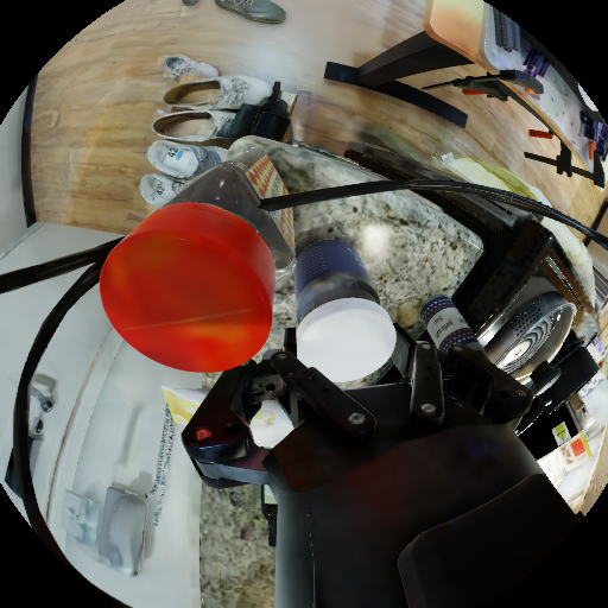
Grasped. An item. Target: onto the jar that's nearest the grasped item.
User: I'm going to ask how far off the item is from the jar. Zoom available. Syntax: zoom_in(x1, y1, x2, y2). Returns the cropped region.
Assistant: zoom_in(260, 240, 430, 410)
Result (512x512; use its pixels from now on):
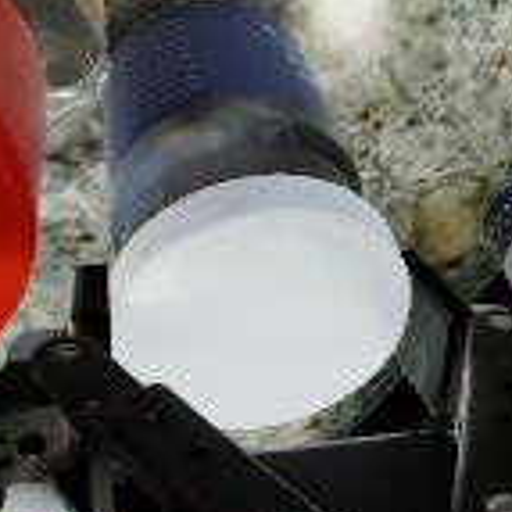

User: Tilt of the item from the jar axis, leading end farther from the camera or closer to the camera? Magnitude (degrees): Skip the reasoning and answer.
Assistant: 7° farther

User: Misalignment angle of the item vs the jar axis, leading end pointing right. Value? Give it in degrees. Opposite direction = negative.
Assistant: 0

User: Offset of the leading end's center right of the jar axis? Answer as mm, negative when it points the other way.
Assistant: 0

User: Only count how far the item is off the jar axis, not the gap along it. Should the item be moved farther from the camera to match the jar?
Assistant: Yes

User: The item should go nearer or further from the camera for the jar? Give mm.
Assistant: Further, 4 mm.
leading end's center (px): [254, 299]
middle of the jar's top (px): [249, 270]
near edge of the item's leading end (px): [224, 178]
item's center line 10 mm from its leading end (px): [262, 332]
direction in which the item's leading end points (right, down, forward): [-0.03, -0.57, 0.82]
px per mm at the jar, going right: 4.3
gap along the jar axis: 12 mm
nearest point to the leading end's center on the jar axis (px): [259, 309]
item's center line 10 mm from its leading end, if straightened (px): [263, 335]
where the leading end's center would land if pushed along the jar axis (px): [245, 260]
